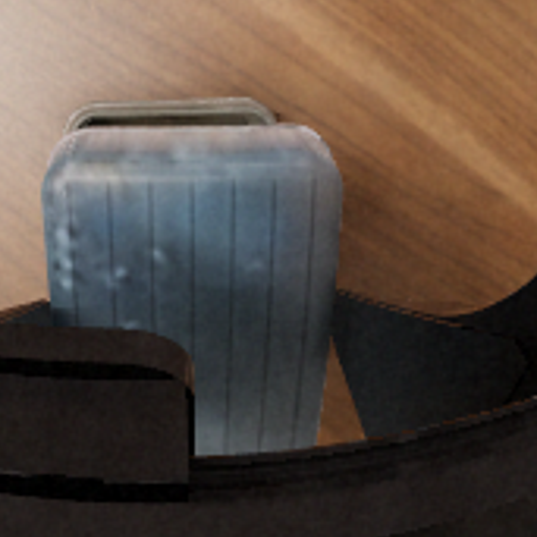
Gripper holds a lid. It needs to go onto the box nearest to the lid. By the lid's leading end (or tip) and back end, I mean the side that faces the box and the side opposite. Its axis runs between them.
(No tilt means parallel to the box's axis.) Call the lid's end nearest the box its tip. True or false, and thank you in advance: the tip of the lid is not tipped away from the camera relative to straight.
True

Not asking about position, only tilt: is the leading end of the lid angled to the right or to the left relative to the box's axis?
Right

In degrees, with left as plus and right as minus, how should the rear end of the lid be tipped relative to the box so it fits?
-7.6°

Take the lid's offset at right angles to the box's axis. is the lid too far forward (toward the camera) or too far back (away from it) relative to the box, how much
too far back, 4.3 mm

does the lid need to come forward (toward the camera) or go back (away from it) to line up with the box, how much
forward, 4.3 mm

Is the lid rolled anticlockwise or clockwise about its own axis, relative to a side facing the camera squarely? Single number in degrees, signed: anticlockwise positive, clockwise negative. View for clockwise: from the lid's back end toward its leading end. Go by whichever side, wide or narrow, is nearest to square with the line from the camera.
-2.3

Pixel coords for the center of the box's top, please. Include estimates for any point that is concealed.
[176, 266]

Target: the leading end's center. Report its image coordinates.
[191, 317]

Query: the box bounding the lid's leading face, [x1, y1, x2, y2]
[46, 121, 333, 450]

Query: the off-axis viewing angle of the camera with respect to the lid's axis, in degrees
32.2°

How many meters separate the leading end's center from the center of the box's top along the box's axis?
Hard to tell at this size: roughly 0.0350 to 0.0580 m. A closer look would help.

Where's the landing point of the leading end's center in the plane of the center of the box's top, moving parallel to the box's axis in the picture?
[178, 277]
